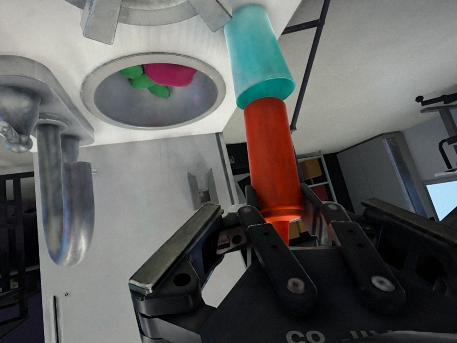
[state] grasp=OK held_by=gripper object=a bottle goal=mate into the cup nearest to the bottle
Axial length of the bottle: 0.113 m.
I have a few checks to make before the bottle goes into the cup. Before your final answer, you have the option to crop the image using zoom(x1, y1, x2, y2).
zoom(160, 30, 430, 300)
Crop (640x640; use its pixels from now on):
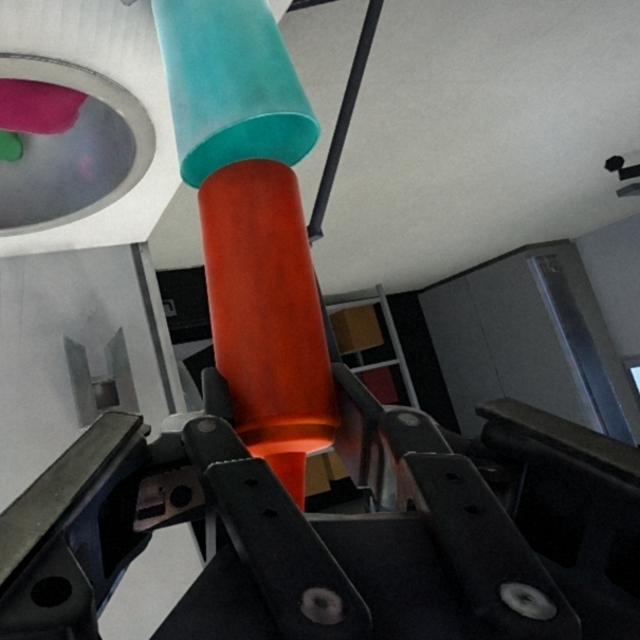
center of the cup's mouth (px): (249, 156)
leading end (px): (246, 189)
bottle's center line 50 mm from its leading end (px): (264, 318)
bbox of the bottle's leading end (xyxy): [196, 156, 297, 217]
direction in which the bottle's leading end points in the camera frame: [-0.06, -0.93, 0.35]
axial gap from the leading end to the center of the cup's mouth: 0.68 cm
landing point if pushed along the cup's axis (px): (242, 172)
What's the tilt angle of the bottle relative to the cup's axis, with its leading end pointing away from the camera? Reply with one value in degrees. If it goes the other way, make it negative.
13
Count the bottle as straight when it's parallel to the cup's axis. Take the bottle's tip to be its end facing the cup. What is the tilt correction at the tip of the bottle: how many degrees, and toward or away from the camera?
13° toward the camera
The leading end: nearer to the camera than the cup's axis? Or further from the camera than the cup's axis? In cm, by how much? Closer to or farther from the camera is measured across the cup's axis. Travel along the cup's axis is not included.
further, 0.99 cm
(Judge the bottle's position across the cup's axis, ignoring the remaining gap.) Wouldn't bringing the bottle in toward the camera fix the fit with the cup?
Yes
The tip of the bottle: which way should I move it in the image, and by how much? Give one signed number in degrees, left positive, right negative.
6°
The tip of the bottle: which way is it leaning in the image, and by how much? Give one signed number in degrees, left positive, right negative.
-6°
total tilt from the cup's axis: 14°
